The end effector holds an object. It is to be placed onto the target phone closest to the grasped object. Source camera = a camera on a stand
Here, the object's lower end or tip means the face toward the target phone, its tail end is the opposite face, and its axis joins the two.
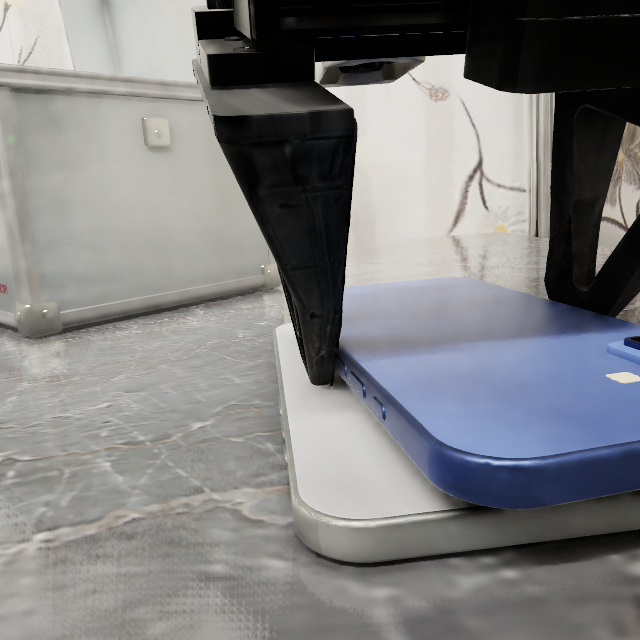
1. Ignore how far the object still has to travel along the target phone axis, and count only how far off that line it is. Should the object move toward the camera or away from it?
away
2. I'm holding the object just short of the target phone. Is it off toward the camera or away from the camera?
It's off toward the camera.
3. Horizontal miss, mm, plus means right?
14.8 mm
